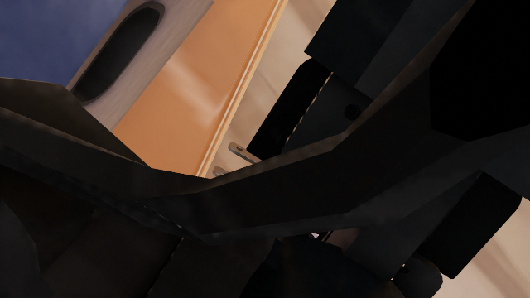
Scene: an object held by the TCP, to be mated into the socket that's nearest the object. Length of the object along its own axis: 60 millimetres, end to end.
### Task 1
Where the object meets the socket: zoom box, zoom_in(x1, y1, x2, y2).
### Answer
zoom_in(40, 0, 290, 250)
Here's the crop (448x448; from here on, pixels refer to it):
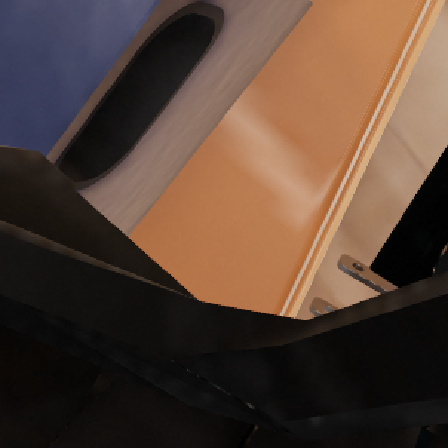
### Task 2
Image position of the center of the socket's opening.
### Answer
(138,101)
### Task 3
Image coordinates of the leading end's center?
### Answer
(324,281)
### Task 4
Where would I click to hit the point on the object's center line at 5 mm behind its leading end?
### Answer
(344,292)
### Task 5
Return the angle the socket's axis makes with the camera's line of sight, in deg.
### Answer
73
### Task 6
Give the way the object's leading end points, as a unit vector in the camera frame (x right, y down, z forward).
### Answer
[-0.85, -0.49, -0.20]
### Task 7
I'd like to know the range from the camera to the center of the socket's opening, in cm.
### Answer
17.1 cm
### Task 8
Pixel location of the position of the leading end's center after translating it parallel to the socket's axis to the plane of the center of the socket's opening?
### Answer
(137,118)
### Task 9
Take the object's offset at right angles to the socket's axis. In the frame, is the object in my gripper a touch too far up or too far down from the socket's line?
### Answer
down
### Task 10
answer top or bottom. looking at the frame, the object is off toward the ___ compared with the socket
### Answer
bottom
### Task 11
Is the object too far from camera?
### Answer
Yes
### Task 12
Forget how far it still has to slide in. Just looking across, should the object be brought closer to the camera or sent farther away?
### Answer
closer
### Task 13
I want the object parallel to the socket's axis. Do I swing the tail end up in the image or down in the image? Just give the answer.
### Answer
Down
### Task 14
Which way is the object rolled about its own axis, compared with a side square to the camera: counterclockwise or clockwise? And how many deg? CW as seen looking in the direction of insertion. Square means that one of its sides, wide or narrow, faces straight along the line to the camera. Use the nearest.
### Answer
26 degrees counterclockwise
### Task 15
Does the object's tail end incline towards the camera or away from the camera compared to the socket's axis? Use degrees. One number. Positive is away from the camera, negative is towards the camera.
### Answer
6
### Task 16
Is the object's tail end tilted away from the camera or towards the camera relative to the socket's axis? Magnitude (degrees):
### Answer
6 degrees away
